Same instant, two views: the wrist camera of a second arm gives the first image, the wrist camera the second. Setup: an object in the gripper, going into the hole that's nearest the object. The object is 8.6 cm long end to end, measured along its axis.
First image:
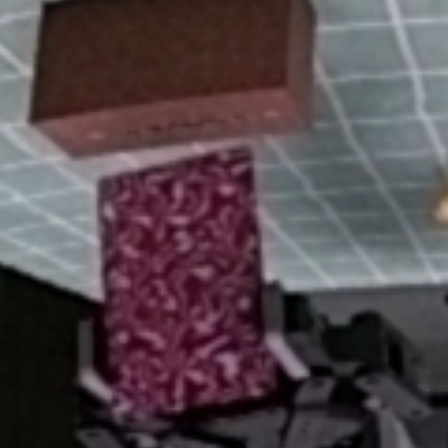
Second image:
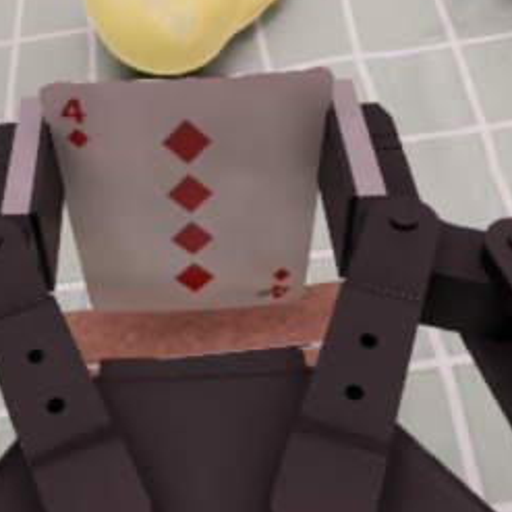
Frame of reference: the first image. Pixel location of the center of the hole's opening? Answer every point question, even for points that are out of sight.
[181, 125]
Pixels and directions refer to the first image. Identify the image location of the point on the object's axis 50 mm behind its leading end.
[183, 298]
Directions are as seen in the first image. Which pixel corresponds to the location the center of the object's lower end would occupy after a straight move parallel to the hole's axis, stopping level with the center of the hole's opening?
[175, 118]
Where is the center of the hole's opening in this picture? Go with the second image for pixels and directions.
[206, 359]
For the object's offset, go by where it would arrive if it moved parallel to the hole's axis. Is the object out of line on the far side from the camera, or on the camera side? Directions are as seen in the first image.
On the camera side, 7 mm.
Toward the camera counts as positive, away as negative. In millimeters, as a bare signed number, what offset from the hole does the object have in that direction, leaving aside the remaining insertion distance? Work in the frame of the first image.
7
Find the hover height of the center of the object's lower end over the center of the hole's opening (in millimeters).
16 mm
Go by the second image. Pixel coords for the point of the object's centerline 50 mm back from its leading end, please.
[191, 193]
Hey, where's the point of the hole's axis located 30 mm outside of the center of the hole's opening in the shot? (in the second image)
[189, 304]
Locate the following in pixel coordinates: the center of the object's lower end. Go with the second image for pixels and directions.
[197, 307]
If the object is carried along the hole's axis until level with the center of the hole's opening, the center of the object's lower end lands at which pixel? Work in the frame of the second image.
[205, 335]
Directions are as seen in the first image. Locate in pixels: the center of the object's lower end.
[172, 159]
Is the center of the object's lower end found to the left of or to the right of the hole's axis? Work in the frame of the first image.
Left
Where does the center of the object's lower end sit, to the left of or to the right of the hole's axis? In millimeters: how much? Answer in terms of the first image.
Left, 2 mm
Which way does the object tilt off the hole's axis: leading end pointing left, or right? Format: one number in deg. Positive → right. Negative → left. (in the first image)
-7
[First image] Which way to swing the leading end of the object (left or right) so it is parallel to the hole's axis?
Right
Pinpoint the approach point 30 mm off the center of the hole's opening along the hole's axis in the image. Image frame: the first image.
[176, 205]
